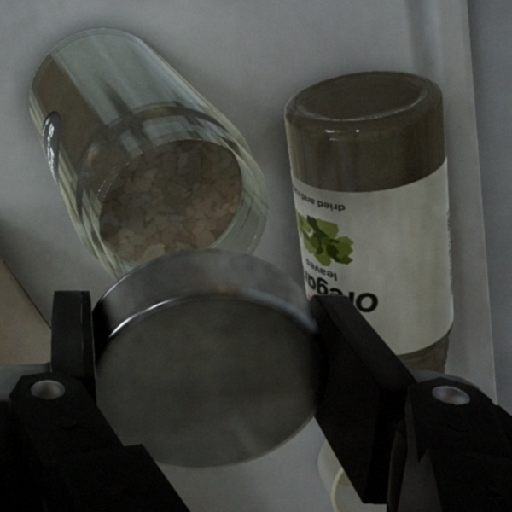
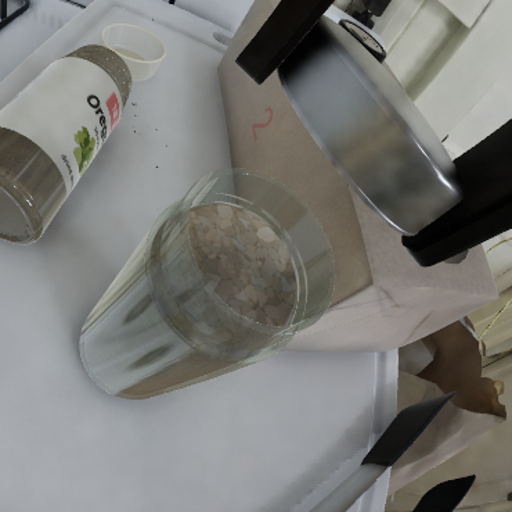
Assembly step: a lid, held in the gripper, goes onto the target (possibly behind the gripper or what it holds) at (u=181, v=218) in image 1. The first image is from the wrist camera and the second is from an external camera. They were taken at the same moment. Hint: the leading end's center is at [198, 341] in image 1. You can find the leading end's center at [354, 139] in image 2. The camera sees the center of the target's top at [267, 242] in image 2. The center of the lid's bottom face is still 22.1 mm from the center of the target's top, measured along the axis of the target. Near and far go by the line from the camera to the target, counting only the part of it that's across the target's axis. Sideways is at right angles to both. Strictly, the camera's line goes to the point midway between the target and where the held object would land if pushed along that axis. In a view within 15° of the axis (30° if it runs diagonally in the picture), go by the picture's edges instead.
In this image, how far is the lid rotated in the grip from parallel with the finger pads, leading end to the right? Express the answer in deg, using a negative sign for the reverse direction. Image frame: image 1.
0
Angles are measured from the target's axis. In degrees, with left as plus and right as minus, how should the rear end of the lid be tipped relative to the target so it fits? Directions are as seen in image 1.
-11°
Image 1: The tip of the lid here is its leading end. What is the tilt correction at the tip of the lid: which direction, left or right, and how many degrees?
Left, 11°
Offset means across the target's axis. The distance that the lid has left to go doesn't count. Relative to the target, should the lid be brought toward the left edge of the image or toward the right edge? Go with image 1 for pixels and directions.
It should be brought toward the right edge.
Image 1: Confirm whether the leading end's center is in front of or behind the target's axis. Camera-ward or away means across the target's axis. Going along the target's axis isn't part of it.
Behind
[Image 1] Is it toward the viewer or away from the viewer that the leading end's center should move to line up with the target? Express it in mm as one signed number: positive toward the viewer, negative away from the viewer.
12.8
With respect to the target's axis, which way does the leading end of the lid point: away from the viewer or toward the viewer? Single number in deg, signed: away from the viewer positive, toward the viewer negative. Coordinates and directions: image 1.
-3
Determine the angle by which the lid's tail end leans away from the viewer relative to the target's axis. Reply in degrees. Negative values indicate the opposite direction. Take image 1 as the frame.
3
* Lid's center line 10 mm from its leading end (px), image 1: [206, 377]
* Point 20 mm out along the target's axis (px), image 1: [210, 262]
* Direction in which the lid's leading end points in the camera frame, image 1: [-0.02, -0.52, 0.85]
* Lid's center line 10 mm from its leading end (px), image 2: [390, 106]
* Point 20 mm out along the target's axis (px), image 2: [329, 184]
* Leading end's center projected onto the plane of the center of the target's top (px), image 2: [294, 202]
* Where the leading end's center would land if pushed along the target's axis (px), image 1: [168, 286]
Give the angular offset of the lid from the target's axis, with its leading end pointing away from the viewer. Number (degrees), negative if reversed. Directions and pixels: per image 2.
-10
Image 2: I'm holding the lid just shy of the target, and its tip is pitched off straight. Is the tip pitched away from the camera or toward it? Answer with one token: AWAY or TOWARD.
TOWARD
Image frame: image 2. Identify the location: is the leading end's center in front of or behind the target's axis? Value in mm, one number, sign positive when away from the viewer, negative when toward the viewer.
16.1
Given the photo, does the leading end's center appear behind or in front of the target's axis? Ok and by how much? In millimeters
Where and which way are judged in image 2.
Behind, 16.1 mm
